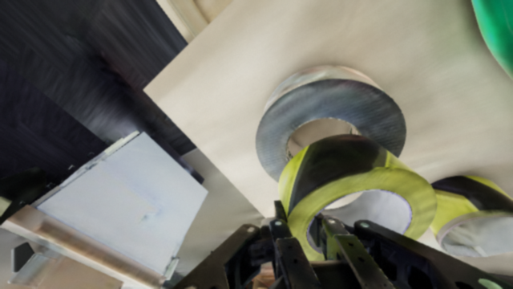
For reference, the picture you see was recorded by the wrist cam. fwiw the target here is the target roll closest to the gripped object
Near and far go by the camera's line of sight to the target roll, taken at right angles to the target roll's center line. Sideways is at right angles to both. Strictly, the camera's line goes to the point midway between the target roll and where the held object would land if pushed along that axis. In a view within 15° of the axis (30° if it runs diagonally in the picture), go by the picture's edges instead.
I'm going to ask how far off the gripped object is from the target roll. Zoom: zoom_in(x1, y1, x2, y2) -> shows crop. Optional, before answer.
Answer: zoom_in(240, 10, 510, 280)
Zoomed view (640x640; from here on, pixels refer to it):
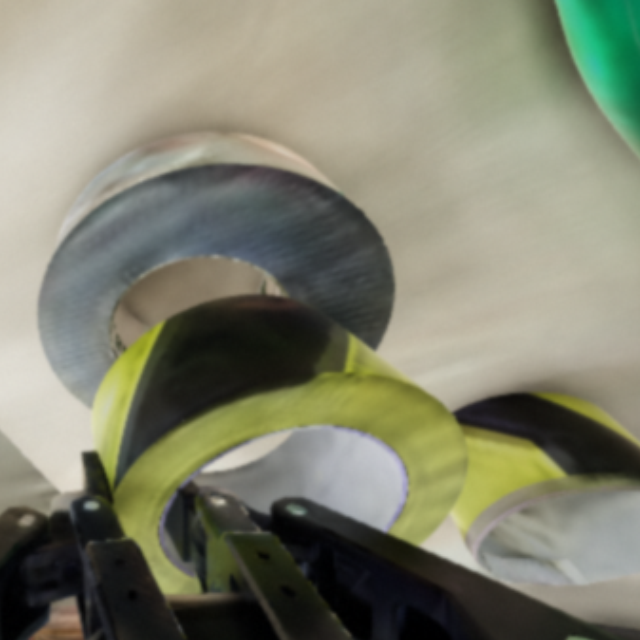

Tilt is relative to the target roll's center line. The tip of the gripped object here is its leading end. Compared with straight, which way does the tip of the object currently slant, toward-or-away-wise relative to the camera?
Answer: Away from the camera

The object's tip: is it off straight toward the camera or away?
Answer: Away, by 3.5°.

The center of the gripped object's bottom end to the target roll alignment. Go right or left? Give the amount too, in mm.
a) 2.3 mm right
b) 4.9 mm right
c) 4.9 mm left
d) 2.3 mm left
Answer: c

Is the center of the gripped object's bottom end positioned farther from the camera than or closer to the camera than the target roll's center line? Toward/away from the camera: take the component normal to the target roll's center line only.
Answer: Farther

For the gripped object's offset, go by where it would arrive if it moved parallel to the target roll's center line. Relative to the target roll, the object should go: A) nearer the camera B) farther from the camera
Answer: A

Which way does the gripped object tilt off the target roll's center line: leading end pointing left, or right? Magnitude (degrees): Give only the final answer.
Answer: 13.4° left

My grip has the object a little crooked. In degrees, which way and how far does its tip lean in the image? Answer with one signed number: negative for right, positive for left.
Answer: 13.4°
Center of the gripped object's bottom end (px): [221, 411]
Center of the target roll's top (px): [194, 334]
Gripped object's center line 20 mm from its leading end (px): [241, 446]
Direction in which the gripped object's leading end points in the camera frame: [-0.01, -0.48, 0.88]
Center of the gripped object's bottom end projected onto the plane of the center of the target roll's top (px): [216, 386]
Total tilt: 13.9°
